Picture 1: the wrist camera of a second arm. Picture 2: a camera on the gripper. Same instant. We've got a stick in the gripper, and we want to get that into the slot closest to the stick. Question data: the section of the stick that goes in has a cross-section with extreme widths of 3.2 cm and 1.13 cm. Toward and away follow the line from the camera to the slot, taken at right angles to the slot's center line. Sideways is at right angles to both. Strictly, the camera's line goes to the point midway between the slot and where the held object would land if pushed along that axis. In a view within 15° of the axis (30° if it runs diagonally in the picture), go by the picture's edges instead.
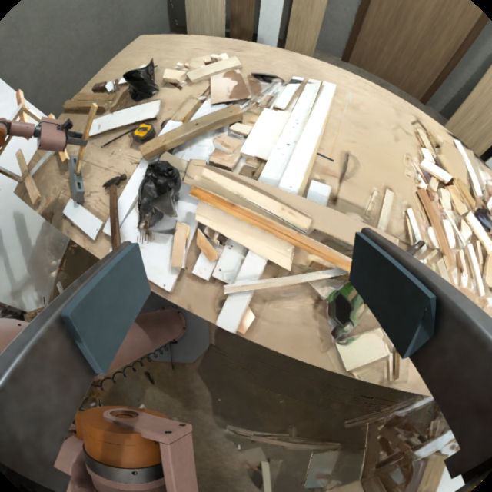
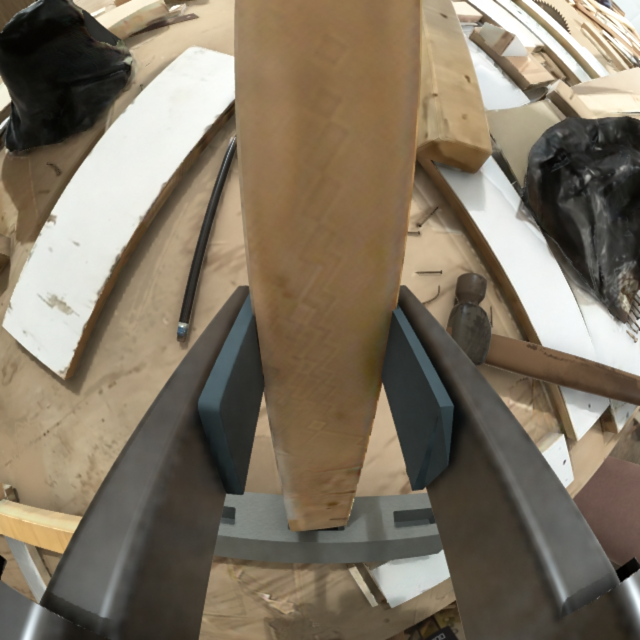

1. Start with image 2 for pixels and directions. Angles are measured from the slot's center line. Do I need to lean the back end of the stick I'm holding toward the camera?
No.
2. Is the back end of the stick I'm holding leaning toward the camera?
Yes.
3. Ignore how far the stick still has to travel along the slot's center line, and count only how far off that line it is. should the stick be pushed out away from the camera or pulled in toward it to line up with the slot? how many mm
pushed out away from the camera, 1.5 mm
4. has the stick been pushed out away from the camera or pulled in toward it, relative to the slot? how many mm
pulled in toward the camera, 1.5 mm
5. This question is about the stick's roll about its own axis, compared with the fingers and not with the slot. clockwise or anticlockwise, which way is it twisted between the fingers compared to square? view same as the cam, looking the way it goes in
anticlockwise
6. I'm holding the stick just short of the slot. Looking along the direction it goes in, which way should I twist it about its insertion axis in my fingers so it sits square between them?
Clockwise
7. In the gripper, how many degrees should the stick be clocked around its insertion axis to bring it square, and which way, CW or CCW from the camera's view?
7° CW
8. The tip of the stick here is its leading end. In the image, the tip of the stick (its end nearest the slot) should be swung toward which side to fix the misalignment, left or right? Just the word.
left
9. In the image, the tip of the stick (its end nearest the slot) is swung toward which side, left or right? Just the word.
right
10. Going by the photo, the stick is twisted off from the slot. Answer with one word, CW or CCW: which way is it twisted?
CCW
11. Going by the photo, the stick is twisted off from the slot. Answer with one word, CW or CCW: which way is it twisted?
CCW
